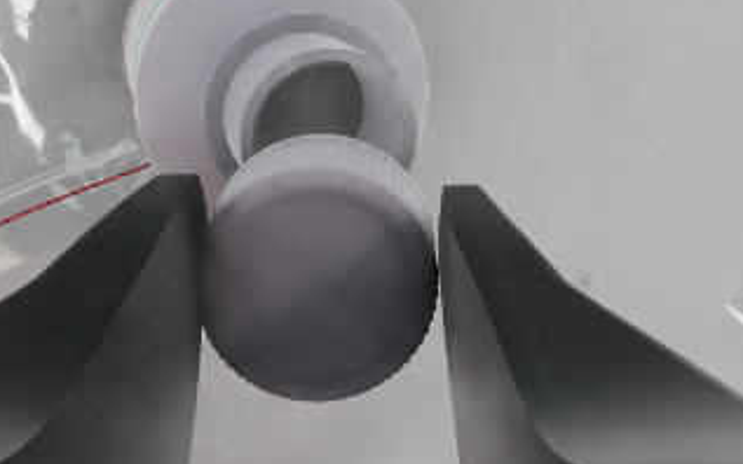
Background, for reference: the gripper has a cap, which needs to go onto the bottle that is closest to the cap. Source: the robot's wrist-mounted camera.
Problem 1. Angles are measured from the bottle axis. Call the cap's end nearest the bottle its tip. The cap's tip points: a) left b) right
b
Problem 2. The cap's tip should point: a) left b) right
a
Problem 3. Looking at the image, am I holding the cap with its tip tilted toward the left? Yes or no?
No
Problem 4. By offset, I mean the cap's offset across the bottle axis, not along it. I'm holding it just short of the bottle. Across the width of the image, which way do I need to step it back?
To the right.
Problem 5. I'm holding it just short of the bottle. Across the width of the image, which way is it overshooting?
To the left.
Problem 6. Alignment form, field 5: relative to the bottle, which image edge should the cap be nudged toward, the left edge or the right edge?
Right edge
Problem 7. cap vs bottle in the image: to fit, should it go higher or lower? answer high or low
high
